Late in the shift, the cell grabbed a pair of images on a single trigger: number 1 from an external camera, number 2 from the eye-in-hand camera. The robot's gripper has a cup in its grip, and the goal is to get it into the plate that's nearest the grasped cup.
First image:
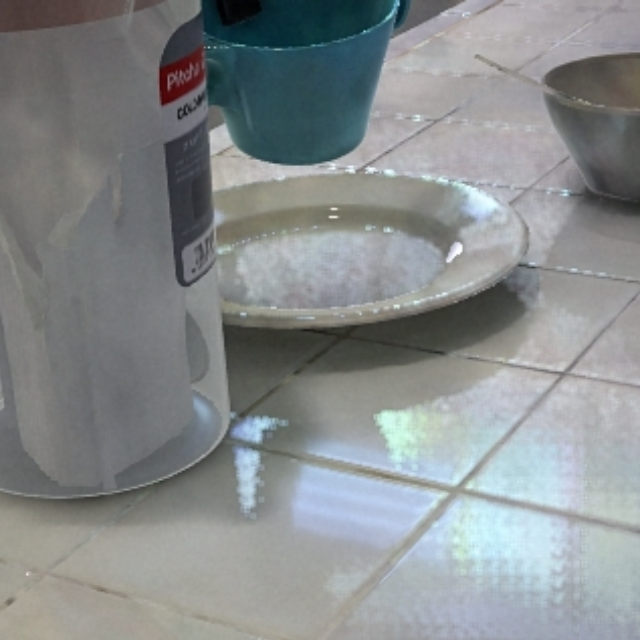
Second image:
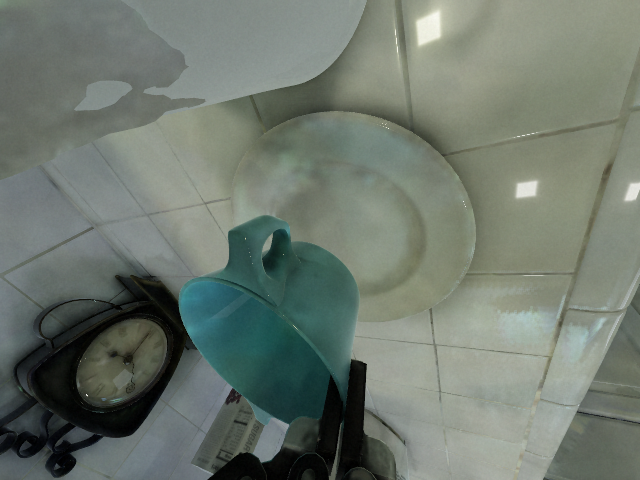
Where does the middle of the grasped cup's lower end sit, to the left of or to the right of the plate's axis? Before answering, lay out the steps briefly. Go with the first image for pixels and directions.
Leading end at [299, 134], plate at [320, 236]
Gap along the axis ≈ 55.1 mm
Pushed straight in, it lands at [307, 243]
Its miss has a component of 13.1 px to the left
Scale that way ≈ 1.99 px/mm
Offset = 13.1 / 1.99 = 6.6 mm
Answer: Left

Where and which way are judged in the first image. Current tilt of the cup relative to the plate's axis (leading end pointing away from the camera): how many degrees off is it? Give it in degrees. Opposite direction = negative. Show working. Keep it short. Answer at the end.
If it were straight, the cup would be seen about 74° from end-on
It's seen about 64° from end-on
Its back end leans 74 - 64 = 10° nearer to the camera, so its leading end points further from the camera
Answer: +10

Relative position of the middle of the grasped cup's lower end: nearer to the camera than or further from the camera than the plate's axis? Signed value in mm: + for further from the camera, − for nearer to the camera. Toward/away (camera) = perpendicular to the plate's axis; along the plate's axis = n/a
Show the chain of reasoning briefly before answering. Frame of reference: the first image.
The first image: leading end at [299, 134], plate at [320, 236]
The second image: leading end at [313, 282], plate at [336, 247]
Let g be the gap along the axis, d the offset away from the first image's camera, and s the offset to the right in the first image
s ≈ -6.6 mm
In the first image it looks 49.1 mm out along the axis: 0.94 g + 0.34 d = 49.1
In the second image it looks -4.4 mm across the axis (right is positive): 0.91 d - 0.41 s = -4.4
Solving: g = 55.1 mm, d = -7.8 mm
Answer: -7.8
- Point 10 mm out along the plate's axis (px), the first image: [319, 218]
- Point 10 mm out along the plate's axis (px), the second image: [333, 254]
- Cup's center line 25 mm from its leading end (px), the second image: [294, 307]
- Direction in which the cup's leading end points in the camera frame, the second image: [0.45, -0.47, 0.76]
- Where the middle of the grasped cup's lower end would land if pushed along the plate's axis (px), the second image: [335, 237]
